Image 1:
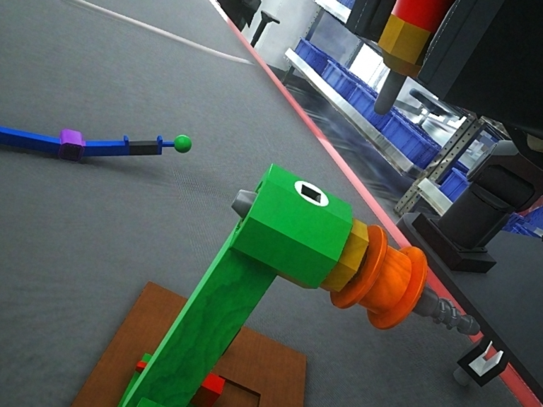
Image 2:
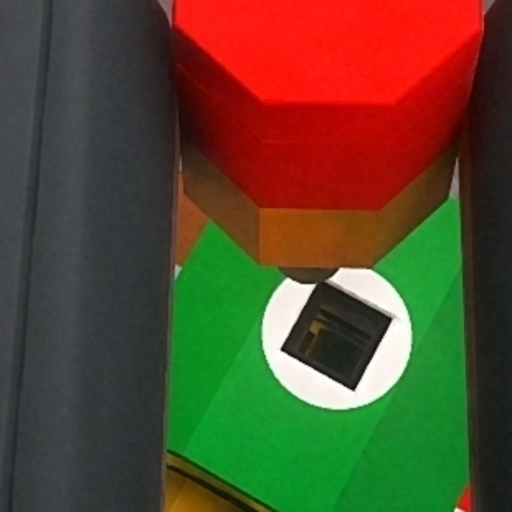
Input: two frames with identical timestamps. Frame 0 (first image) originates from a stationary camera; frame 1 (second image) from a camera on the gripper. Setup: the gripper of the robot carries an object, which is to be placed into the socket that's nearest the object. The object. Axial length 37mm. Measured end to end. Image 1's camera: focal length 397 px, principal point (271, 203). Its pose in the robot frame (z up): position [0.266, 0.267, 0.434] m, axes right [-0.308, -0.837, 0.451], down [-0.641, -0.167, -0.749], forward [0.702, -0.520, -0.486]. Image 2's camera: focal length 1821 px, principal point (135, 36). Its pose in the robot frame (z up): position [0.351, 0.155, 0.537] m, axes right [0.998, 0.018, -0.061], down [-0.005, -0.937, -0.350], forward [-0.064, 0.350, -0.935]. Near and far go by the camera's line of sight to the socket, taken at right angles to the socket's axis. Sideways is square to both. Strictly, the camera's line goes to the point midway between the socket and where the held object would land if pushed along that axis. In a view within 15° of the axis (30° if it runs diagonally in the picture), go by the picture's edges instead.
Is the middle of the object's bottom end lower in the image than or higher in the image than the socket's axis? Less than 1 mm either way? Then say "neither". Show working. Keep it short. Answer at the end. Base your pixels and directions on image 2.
Leading end at (307, 262), socket at (337, 333)
Gap along the axis ≈ 33.7 mm
Pushed straight in, it lands at (297, 353)
Its miss has a component of 19.1 px toward the bottom of the picture
Scale that way ≈ 11.44 px/mm
Offset = 19.1 / 11.44 = 1.7 mm
So: lower

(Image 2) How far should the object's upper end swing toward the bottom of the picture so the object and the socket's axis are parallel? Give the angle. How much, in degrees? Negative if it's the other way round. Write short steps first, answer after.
Leading end at (307, 262)
30 mm back along its center line: (322, 40)
If it were straight, that would be at (322, 132)
The difference has a component of 95.8 px toward the top of the picture
At about 17.24 px/mm, that's 95.8 / 17.24 = 5.6 mm
Its upper end leans asin(5.6 / 30) = 11° that way, so its leading end points toward the bottom of the picture
So: +11

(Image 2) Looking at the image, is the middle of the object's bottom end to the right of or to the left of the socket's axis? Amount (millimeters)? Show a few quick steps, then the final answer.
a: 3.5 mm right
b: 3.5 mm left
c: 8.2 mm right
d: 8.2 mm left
Leading end at (307, 262), socket at (337, 333)
Gap along the axis ≈ 33.7 mm
Pushed straight in, it lands at (297, 353)
Its miss has a component of 40.7 px left
Scale that way ≈ 11.53 px/mm
Offset = 40.7 / 11.53 = 3.5 mm
So: b
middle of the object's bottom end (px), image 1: (379, 113)
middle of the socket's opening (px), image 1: (311, 193)
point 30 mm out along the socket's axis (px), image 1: (361, 116)
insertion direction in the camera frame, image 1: [-0.45, 0.75, 0.49]
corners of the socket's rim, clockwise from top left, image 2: (321, 282), (389, 319), (352, 386), (284, 348)
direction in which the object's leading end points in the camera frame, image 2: [0.05, 0.52, 0.85]
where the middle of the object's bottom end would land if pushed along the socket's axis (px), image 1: (319, 200)

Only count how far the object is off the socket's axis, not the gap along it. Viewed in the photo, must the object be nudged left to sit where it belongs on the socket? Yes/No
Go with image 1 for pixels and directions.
Yes
